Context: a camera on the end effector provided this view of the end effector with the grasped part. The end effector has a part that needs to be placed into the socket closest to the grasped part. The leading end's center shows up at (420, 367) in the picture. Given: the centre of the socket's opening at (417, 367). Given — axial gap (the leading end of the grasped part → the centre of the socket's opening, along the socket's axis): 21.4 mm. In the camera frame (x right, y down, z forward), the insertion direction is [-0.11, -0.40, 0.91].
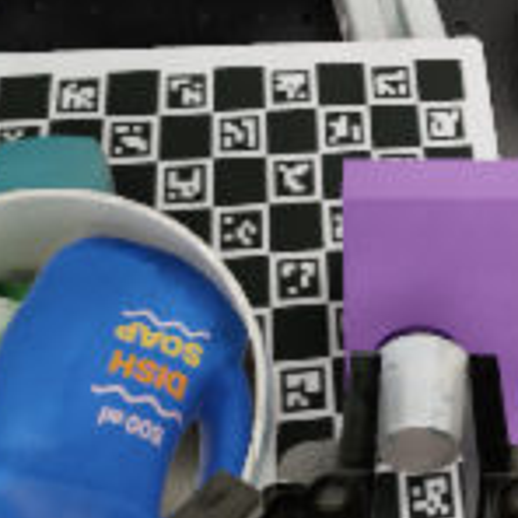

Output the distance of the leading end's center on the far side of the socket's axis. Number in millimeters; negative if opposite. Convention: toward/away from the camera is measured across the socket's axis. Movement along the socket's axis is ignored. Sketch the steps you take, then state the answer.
Leading end at (420, 367), socket at (417, 367)
Gap along the axis ≈ 21.4 mm
Pushed straight in, it lands at (415, 321)
Its miss has a component of 46.1 px towards the camera
Scale that way ≈ 3.06 px/mm
Offset = 46.1 / 3.06 = 15.1 mm
Answer: -15.1
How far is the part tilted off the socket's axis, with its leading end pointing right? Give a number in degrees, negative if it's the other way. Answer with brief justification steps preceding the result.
Leading end at (420, 367)
20 mm back along its center line: (419, 436)
If it were straight, that would be at (427, 419)
The difference has a component of 9.3 px left
At about 4.46 px/mm, that's 9.3 / 4.46 = 2.1 mm
Its rear end leans asin(2.1 / 20) = 6° that way, so its leading end points right
Answer: +6
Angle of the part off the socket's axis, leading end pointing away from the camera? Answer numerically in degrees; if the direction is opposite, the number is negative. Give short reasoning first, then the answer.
If it were straight, the part would be seen about 35° from end-on
It's seen about 50° from end-on
Its rear end leans 50 - 35 = 15° away from the camera, so its leading end points towards the camera
Answer: -15
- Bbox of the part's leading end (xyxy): [371, 332, 471, 398]
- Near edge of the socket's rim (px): (412, 325)
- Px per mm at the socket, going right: 3.6
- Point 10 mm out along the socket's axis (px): (419, 389)
